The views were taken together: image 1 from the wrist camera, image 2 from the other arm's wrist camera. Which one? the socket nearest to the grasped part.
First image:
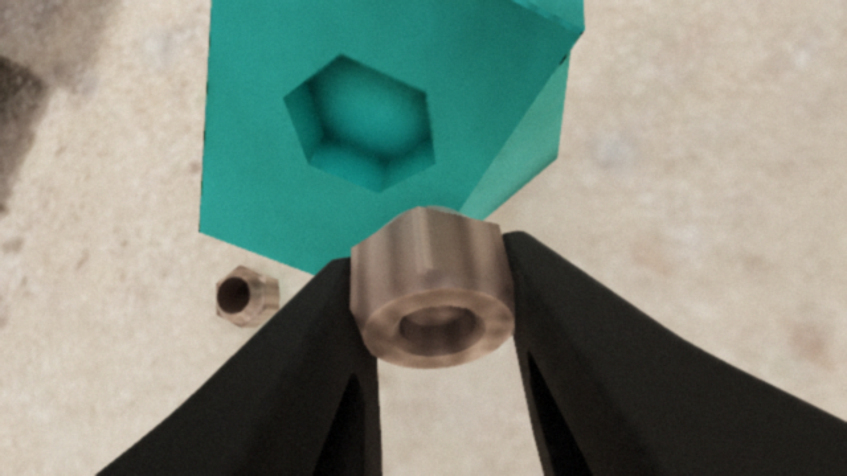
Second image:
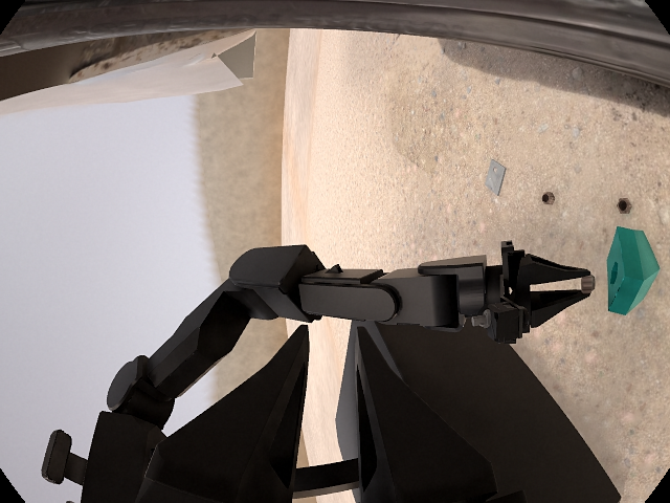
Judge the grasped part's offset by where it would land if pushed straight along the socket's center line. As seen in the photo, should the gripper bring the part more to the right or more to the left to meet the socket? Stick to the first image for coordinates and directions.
It should bring it more to the left.

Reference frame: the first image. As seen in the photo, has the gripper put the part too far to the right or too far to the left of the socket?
It has put it too far to the right.

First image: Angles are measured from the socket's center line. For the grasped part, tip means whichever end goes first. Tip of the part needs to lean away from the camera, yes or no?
No

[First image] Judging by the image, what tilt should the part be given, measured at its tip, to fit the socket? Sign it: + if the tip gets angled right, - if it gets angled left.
14°

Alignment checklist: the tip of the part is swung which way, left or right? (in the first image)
left

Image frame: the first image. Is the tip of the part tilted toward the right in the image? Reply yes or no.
no
